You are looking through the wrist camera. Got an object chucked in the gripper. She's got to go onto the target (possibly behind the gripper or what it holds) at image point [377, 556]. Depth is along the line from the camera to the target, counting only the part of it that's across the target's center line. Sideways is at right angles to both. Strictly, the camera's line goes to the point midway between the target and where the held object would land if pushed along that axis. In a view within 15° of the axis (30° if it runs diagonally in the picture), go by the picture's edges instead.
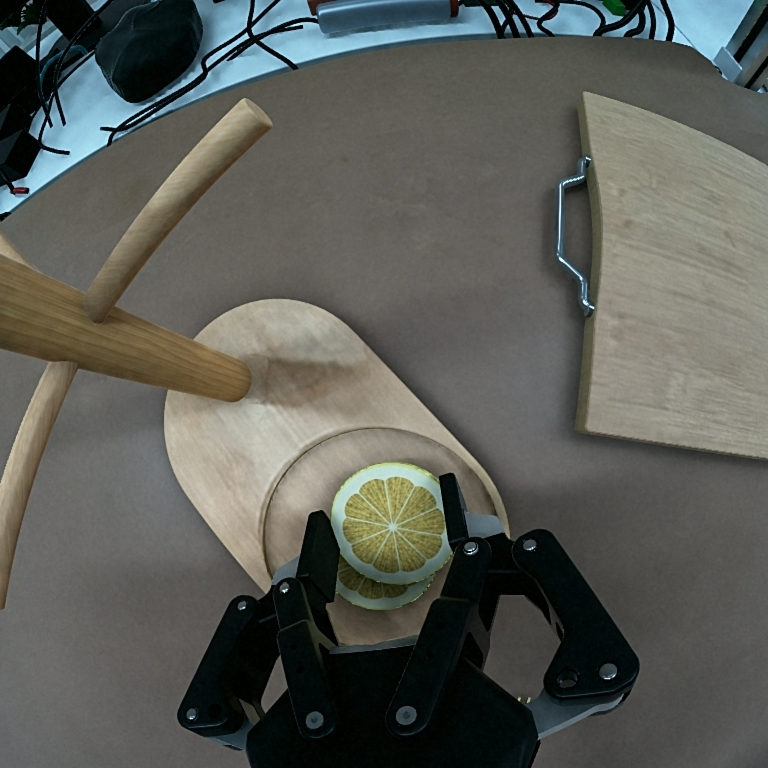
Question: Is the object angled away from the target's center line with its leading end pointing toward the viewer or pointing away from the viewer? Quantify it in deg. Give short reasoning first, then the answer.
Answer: If it were straight, the object would be seen about 13° from end-on
It's seen about 21° from end-on
Its tail end leans 21 - 13 = 8° away from the viewer, so its leading end points toward the viewer
Answer: toward, 8°
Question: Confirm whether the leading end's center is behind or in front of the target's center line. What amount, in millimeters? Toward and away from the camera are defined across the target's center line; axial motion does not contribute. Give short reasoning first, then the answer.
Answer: Leading end at [394, 524], target at [377, 556]
Gap along the axis ≈ 6.7 mm
Pushed straight on, it lands at [395, 521]
Its miss has a component of 39.6 px toward the viewer
Scale that way ≈ 2.01 px/mm
Offset = 39.6 / 2.01 = 19.7 mm
Answer: in front, 19.7 mm
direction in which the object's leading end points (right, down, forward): [0.20, 0.02, 0.98]
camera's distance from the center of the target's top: 19.5 cm
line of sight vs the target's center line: 19°
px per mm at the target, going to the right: 2.1
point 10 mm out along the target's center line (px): [374, 562]
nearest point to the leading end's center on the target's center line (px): [375, 560]
